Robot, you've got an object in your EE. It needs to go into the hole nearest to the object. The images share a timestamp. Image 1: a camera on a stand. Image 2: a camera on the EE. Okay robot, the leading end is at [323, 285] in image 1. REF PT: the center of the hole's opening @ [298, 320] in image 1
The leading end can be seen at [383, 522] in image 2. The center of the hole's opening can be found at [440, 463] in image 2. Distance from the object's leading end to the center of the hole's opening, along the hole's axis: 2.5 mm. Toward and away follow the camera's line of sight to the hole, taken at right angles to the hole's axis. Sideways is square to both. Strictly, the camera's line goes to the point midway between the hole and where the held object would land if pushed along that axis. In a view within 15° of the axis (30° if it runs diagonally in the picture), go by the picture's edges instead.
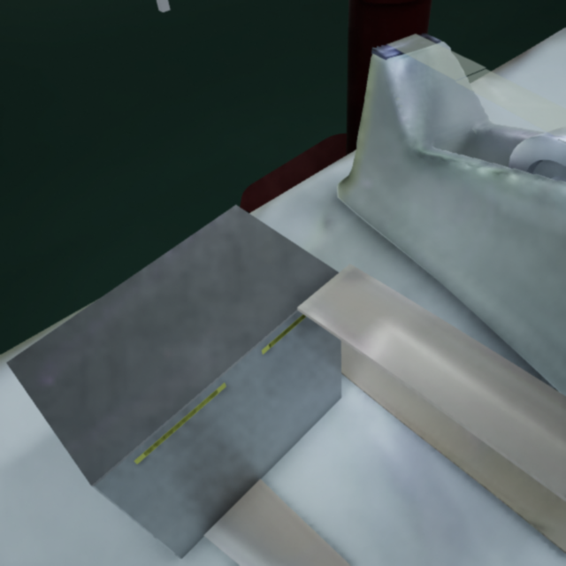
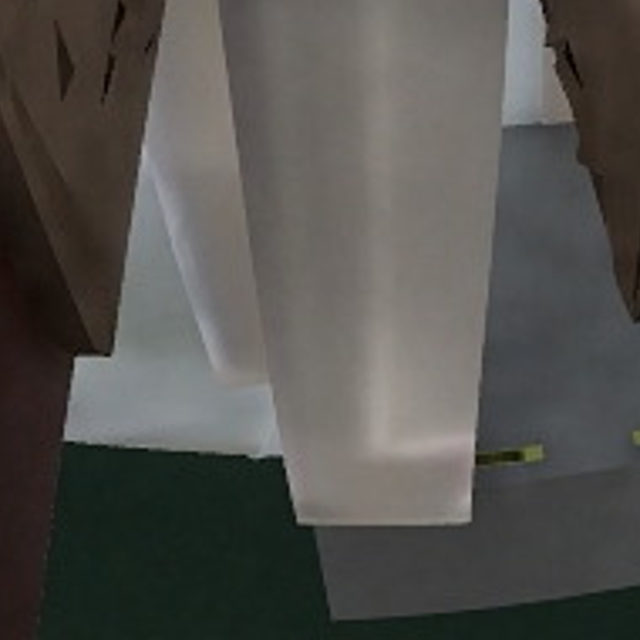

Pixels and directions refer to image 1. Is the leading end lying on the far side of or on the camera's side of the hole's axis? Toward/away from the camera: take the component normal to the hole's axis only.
camera's side

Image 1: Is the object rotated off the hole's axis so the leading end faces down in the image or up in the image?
down

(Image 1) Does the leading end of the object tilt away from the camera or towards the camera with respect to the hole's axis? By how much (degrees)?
away, 2°

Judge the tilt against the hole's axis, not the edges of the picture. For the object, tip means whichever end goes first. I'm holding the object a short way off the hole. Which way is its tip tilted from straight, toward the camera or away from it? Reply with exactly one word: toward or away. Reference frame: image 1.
away

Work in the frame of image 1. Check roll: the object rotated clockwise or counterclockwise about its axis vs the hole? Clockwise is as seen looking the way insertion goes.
clockwise

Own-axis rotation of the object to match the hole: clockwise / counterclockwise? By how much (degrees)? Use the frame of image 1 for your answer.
counterclockwise, 6°
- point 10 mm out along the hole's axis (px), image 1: [321, 338]
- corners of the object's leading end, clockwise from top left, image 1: [294, 305], [349, 263], [349, 266], [294, 308]
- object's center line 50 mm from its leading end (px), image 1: [471, 379]
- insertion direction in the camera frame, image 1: [-0.69, -0.51, 0.51]
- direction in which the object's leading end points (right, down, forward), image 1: [-0.69, -0.47, 0.55]
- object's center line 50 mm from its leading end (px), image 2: [367, 339]
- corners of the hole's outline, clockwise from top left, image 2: [356, 464], [522, 449], [524, 460], [357, 476]
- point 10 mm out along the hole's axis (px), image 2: [441, 431]
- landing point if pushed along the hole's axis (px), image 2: [384, 529]
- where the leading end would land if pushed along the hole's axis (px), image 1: [317, 281]
